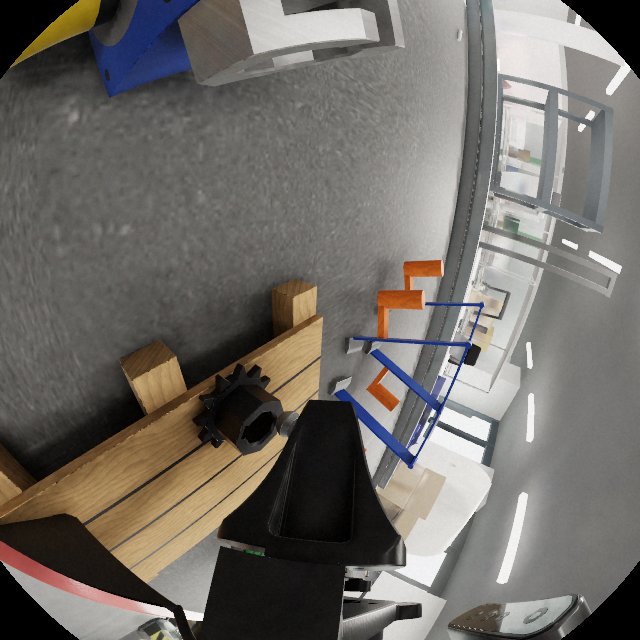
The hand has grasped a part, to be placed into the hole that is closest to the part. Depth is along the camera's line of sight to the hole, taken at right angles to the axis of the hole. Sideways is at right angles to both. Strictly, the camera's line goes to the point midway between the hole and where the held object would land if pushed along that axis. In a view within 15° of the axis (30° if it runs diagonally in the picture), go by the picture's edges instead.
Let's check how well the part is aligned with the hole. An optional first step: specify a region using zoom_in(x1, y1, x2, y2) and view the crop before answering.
zoom_in(200, 360, 310, 470)
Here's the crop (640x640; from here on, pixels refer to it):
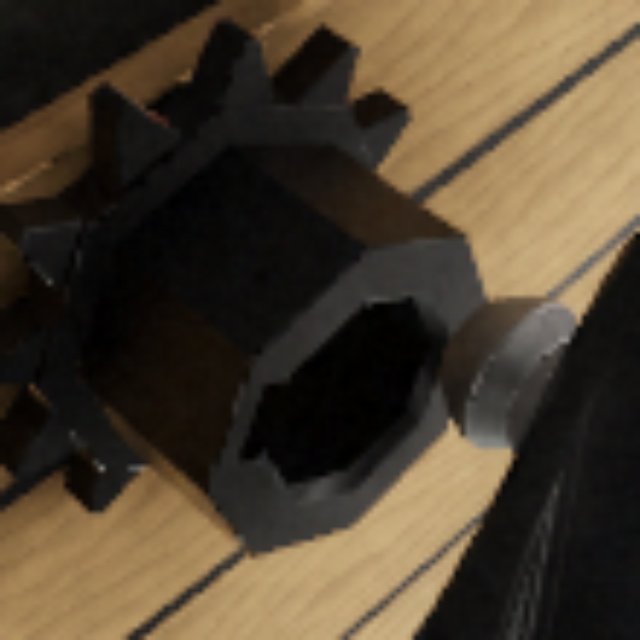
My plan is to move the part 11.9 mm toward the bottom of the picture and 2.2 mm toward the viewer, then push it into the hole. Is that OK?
Yes. It's already straight, so go ahead.
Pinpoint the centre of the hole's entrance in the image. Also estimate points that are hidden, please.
(347, 403)
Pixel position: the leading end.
(476, 346)
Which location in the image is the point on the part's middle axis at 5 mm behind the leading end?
(516, 372)
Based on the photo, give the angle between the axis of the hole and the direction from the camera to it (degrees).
61°
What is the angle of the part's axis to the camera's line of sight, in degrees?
63°
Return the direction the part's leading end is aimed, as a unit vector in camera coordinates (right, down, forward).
[-0.81, -0.32, 0.50]
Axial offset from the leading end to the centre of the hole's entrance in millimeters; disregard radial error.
6.3 mm
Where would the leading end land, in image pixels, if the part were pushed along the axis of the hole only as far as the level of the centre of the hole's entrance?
(429, 313)
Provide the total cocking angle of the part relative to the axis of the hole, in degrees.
1°
